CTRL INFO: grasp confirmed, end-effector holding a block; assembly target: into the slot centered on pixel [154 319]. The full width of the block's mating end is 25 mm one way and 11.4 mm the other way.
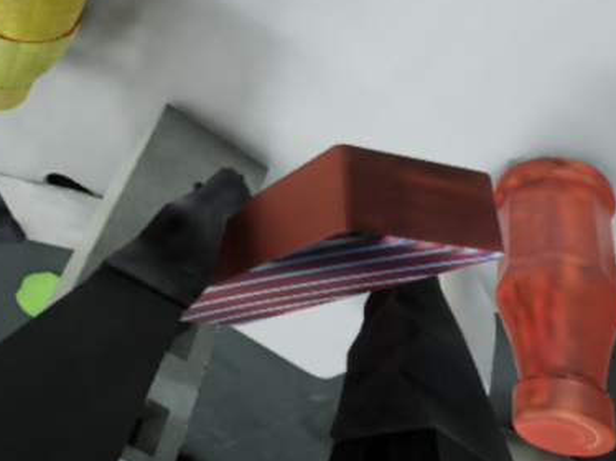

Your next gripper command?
Swing the block's tail end 5 degrees right and 9 degrees up in the image, pivoting on its leading end. Roll it 24 degrees clockwise, as seen from its tail end. Move the block 7.4 mm right and 5.6 mm up in the image. Then slide it straight in.
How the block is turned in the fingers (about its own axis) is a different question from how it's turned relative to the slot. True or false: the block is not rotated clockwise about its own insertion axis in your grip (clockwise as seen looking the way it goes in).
True
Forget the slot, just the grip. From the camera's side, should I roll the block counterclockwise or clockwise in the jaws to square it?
clockwise
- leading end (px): x=190, y=296
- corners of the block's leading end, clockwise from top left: x=139, y=265, x=240, y=276, x=240, y=326, x=137, y=318
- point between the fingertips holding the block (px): x=318, y=221
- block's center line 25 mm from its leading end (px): x=240, y=275
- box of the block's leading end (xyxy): [137, 265, 240, 326]
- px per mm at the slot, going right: 3.3
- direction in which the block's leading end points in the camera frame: [-0.38, 0.38, 0.85]
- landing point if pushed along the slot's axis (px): x=129, y=336
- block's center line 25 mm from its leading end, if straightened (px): x=249, y=257
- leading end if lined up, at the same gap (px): x=218, y=277
